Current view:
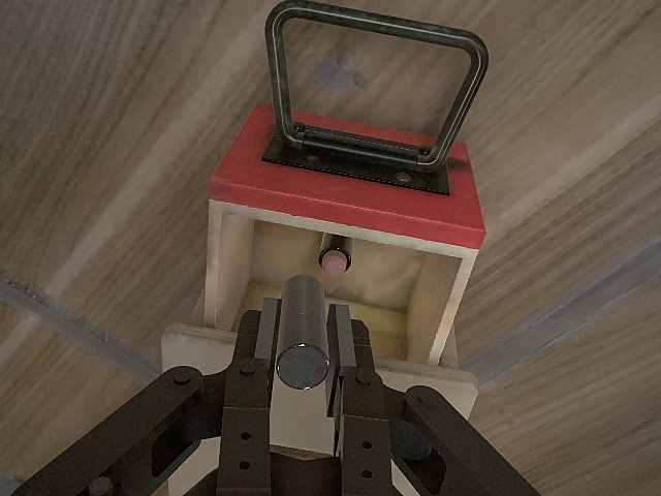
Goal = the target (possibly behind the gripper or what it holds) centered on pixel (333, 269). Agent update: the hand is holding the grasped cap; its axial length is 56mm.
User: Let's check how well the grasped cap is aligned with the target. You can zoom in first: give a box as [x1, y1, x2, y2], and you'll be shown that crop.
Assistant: [260, 210, 410, 360]
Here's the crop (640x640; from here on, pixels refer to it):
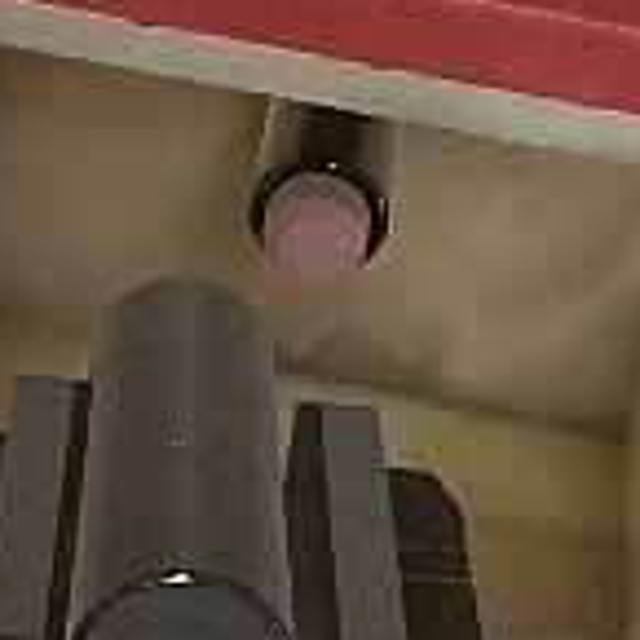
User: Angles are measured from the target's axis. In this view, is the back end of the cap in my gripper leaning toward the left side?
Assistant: No
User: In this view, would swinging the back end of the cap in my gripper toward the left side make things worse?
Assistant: No
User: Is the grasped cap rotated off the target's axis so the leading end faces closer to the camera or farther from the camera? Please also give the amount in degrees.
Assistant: 14° farther
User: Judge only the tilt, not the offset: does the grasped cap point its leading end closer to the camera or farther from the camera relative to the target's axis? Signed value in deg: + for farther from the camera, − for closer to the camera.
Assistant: 14
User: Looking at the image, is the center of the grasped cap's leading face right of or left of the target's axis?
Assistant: Left
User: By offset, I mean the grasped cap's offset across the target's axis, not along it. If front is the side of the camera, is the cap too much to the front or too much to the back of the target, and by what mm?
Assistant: Too much to the front, 4.9 mm.
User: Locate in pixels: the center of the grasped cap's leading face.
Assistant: [179, 361]
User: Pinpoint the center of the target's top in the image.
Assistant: [311, 255]
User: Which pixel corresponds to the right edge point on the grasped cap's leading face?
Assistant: [271, 375]
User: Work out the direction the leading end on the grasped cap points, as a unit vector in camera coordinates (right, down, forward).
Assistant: [-0.05, -0.36, 0.93]
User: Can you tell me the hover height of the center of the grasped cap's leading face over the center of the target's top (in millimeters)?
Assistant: 28.2
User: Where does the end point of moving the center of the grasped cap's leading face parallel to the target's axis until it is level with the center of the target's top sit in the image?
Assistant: [216, 200]
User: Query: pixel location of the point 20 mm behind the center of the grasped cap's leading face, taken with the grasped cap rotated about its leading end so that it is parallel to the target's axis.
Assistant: [149, 496]
